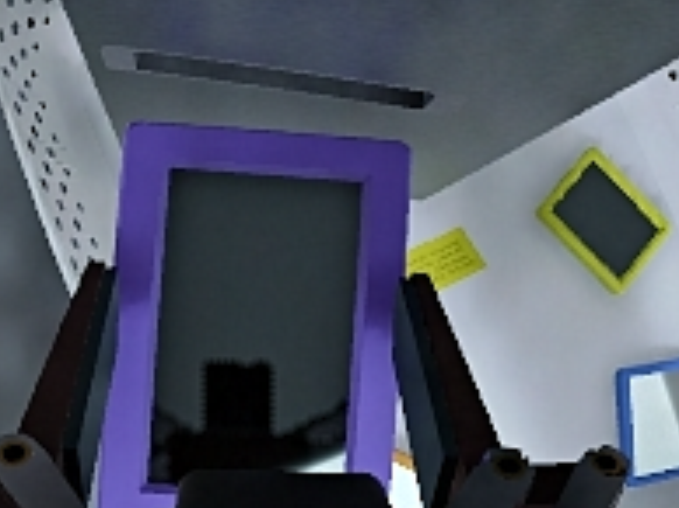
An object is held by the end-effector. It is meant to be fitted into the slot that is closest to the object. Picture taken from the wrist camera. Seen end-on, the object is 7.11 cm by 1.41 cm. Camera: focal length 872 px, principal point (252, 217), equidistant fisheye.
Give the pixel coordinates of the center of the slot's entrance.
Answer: (284, 80)
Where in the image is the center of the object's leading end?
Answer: (269, 133)
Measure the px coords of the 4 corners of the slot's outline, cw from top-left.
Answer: (132, 50), (438, 94), (422, 110), (136, 69)
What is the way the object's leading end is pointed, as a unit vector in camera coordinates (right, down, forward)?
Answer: [0.07, -0.99, 0.11]
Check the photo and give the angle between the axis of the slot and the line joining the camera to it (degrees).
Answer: 74°
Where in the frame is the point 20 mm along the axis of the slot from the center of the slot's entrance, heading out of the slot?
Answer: (274, 160)
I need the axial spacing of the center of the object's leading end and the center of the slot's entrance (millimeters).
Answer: 12 mm
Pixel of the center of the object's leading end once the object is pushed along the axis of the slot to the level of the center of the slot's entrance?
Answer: (274, 88)
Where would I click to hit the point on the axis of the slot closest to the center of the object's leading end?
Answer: (278, 126)
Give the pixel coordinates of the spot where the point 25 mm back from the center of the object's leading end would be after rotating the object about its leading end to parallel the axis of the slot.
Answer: (256, 232)
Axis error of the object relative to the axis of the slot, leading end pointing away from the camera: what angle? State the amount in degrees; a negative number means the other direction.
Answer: -1
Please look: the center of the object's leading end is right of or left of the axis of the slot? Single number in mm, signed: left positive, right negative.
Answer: 2
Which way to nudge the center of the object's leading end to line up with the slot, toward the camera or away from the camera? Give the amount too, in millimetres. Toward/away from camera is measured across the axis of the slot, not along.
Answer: Can't tell exactly from this view: somewhere between 13 mm toward and 0 mm. I'd look again from closer, or from another side.
